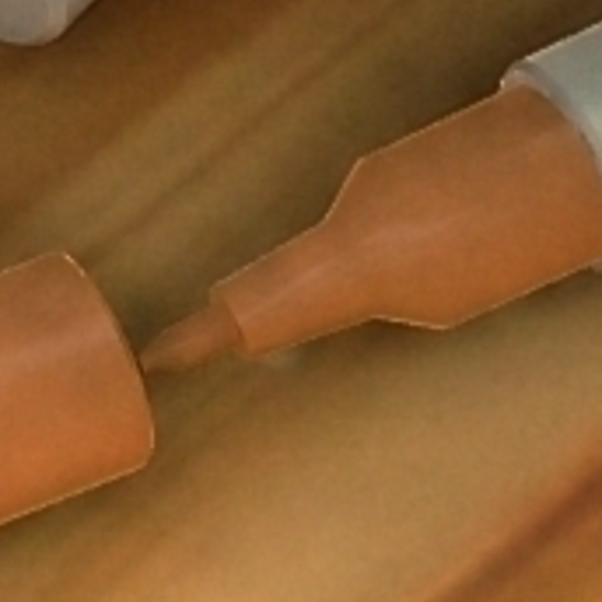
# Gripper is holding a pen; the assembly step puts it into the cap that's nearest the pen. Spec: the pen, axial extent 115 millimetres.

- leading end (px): (142, 364)
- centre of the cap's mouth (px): (101, 358)
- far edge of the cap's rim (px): (76, 367)
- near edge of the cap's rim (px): (127, 347)
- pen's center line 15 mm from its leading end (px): (402, 244)
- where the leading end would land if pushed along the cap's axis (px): (100, 380)
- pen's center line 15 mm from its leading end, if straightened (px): (401, 262)
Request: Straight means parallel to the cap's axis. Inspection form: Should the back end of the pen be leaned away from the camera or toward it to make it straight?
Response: The back end should be leaned 5° away from the camera.
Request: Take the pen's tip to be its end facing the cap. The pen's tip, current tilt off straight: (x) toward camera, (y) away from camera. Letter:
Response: y
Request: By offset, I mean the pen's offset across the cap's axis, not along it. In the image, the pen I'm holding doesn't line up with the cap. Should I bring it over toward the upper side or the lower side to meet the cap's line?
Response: upper
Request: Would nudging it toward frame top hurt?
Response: No
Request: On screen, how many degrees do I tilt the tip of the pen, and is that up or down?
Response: 3°, up
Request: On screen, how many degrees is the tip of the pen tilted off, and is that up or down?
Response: 3°, down
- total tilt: 6 deg
